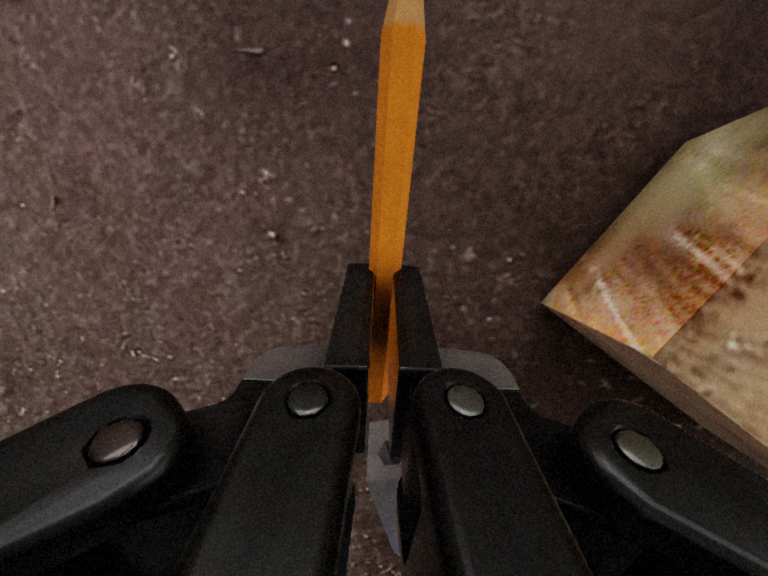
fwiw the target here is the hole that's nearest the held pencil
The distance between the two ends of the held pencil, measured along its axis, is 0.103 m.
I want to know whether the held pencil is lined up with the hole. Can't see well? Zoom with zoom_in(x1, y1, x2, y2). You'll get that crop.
zoom_in(260, 320, 490, 550)
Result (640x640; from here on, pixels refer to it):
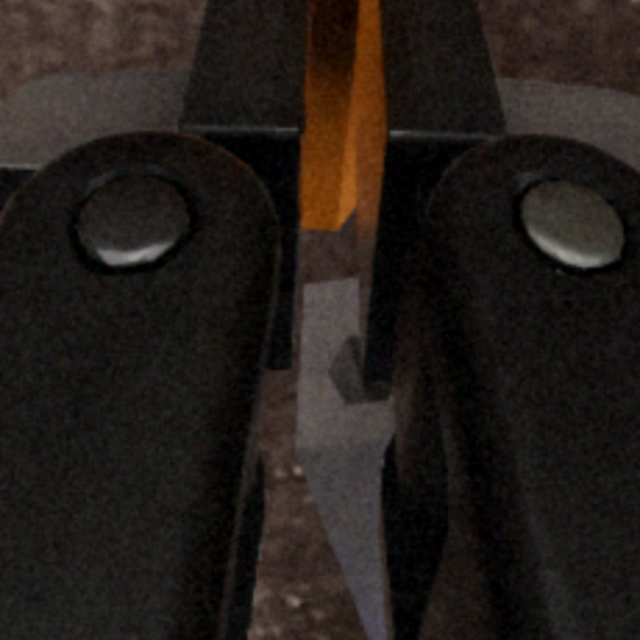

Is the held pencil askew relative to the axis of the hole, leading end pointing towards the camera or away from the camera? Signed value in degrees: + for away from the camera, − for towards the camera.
4.4

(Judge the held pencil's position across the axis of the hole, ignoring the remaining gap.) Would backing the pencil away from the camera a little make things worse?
Yes

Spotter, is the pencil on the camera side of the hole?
No

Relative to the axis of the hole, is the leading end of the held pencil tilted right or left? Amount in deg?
Left, 14.8°
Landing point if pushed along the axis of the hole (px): (364, 350)
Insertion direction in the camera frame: [0.20, 0.86, 0.47]
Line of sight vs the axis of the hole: 34.9°
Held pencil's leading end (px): (320, 204)
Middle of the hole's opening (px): (367, 367)
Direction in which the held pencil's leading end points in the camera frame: [-0.07, 0.87, 0.49]
